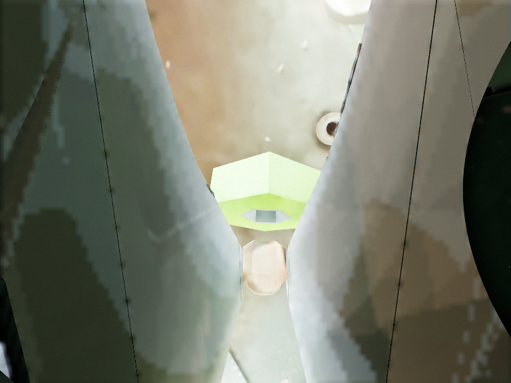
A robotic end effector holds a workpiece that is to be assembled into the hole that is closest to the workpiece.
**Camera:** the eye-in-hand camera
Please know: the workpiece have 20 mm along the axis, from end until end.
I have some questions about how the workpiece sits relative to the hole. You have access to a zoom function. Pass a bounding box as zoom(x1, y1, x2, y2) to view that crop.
zoom(200, 170, 330, 300)
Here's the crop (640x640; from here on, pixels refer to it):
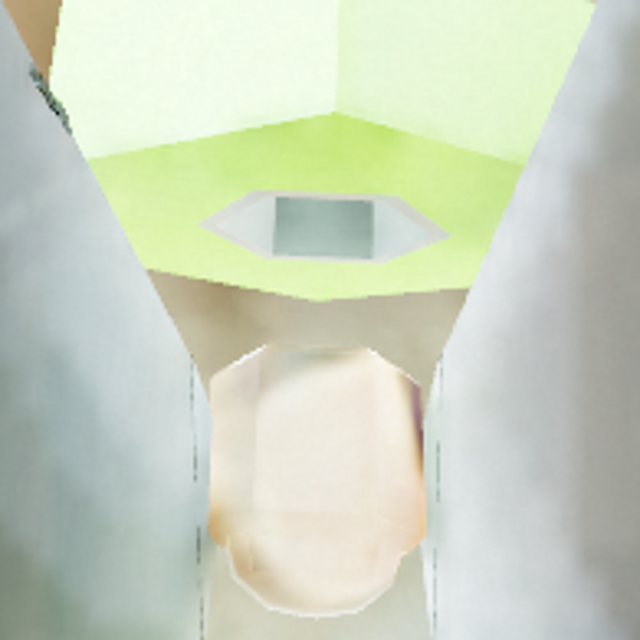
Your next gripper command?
Tilt the workpiece's tail end 8° to the far side, pivoting on its leading end. Then guide it straight in.
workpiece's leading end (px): (316,371)
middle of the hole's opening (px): (324,230)
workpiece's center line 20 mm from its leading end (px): (311,610)
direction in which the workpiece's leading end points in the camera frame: [0.04, -0.85, 0.53]
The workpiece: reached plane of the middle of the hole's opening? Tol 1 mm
no
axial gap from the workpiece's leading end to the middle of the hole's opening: 13.7 mm
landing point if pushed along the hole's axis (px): (321,229)
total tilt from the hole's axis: 8°
